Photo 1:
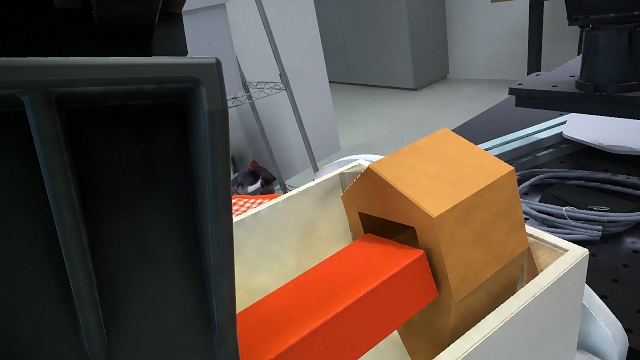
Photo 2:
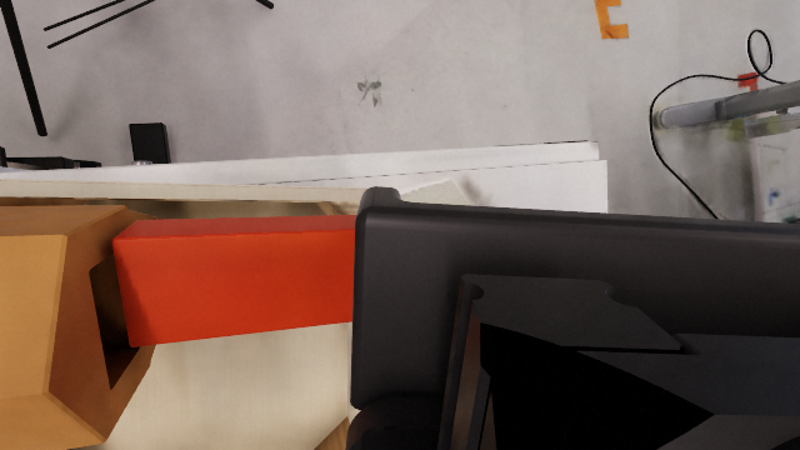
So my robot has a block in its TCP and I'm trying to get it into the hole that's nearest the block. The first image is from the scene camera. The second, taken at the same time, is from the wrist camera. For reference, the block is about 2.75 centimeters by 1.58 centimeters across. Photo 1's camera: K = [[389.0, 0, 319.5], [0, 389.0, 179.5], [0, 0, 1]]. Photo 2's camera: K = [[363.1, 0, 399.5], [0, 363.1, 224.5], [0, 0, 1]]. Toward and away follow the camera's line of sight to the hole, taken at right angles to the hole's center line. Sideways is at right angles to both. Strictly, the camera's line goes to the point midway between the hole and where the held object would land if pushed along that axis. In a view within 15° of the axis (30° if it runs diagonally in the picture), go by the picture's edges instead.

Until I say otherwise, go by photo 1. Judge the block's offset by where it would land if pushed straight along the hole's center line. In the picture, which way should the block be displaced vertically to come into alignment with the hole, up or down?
Up

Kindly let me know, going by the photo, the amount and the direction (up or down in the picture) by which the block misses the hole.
Down, 7.0 mm

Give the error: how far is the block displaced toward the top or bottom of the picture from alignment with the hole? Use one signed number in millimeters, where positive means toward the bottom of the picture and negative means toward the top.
+7.0 mm

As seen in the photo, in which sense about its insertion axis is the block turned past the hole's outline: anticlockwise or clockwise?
anticlockwise

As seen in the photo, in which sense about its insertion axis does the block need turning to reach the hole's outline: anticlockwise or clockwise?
clockwise

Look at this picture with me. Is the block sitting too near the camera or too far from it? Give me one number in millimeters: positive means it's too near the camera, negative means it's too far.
+3.1 mm

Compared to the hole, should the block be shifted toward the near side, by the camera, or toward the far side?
Toward the far side, 3.1 mm.

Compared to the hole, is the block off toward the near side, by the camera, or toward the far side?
Toward the near side, 3.1 mm.

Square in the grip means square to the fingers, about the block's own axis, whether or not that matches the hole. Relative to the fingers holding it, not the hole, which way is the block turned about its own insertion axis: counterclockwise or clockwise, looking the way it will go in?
Clockwise
